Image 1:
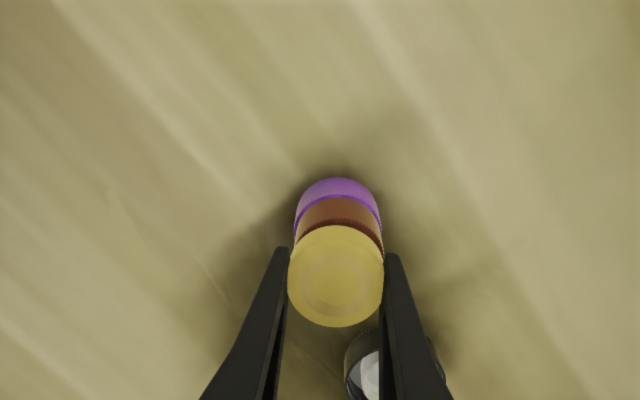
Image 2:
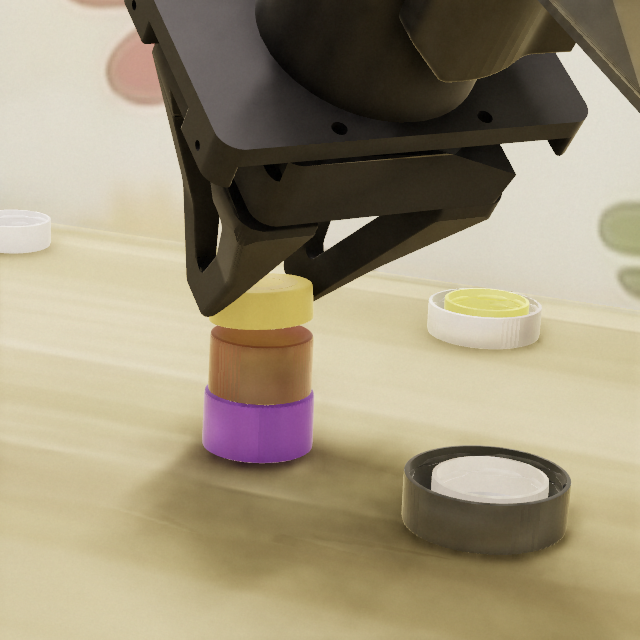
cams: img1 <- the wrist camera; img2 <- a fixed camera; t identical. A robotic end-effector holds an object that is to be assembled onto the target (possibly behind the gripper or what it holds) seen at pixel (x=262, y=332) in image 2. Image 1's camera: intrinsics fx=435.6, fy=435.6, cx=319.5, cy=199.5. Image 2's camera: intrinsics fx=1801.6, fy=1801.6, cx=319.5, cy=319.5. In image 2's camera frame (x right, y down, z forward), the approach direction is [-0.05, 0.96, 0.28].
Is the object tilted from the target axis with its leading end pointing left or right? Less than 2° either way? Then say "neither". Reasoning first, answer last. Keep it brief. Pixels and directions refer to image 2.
Leading end at (261, 318)
10 mm back along its center line: (260, 283)
If it were straight, that would be at (262, 283)
The difference has a component of 2.1 px left
At about 3.58 px/mm, that's 2.1 / 3.58 = 0.6 mm
Its rear end leans asin(0.6 / 10) = 3° that way, so its leading end points right
Answer: Right
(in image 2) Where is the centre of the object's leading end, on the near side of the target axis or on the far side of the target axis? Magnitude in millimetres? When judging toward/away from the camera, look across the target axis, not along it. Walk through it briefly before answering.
Image 2: leading end at (261, 318), target at (262, 332)
Image 1: leading end at (336, 268), target at (338, 260)
Let g be the gap along the axis, d the offset away from image 2's camera, and s the offset to the right in image 2
s ≈ -0.4 mm
In image 2 it looks 3.8 mm out along the axis: 0.96 g + 0.29 d = 3.8
In image 1 it looks 2.7 mm out along the axis: 0.52 g - 0.72 d + 0.46 s = 2.7
Solving: g = 4.2 mm, d = -0.9 mm
Answer: Near side, 0.9 mm
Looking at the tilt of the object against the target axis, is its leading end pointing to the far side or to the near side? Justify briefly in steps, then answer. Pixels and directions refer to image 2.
Leading end at (261, 318)
10 mm back along its center line: (260, 283)
If it were straight, that would be at (262, 283)
The difference has a component of 0.6 px to the far side
At about 0.93 px/mm, that's 0.6 / 0.93 = 0.6 mm
Its rear end leans asin(0.6 / 10) = 3° that way, so its leading end points to the near side
Answer: Near side
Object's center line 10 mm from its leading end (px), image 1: (335, 285)
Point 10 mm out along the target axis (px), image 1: (338, 277)
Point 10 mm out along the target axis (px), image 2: (263, 297)
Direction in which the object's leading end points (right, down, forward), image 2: [0.02, 0.98, 0.22]
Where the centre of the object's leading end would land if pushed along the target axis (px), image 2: (260, 332)
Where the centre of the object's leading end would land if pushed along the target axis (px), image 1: (336, 261)
